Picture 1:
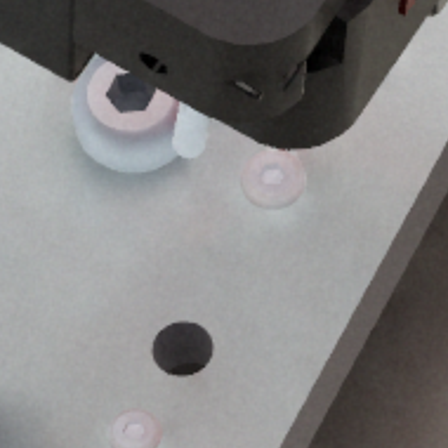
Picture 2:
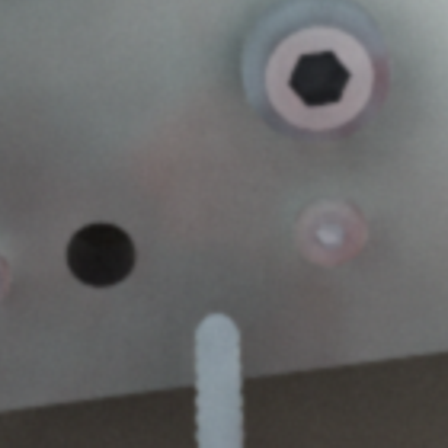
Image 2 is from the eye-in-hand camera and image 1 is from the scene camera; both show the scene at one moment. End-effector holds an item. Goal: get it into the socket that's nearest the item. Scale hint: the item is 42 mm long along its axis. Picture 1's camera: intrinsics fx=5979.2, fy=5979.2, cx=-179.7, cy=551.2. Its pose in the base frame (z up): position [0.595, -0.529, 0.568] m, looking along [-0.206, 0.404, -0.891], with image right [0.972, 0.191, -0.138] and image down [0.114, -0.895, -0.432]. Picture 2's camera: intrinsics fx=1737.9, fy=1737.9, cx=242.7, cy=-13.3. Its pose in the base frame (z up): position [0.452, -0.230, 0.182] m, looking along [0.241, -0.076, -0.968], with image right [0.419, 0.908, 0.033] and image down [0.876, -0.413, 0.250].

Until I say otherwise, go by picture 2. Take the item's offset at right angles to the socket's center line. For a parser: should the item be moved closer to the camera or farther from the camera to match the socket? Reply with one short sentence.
It should be moved farther from the camera.
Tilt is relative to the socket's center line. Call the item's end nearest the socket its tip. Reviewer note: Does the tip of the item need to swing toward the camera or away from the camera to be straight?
The tip needs to swing 11.4° away from the camera.
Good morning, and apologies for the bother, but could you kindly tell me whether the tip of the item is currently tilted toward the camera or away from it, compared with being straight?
Toward
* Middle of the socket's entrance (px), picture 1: x=182, y=348
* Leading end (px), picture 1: x=188, y=145
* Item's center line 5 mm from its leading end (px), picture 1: x=192, y=125
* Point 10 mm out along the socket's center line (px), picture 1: x=174, y=301
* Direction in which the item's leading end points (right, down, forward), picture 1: [-0.02, 0.33, 0.94]
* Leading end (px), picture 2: x=217, y=328
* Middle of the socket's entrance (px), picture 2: x=100, y=255
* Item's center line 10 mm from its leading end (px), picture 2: x=219, y=416
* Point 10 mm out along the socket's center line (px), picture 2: x=95, y=303
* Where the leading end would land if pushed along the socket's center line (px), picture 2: x=212, y=214
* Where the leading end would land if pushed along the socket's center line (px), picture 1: x=207, y=257
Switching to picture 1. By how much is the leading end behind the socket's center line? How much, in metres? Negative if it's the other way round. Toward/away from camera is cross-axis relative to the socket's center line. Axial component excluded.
0.0097
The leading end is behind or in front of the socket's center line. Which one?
Behind
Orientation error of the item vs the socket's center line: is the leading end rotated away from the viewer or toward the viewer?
Away
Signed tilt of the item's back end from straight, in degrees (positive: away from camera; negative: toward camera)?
-7.9°
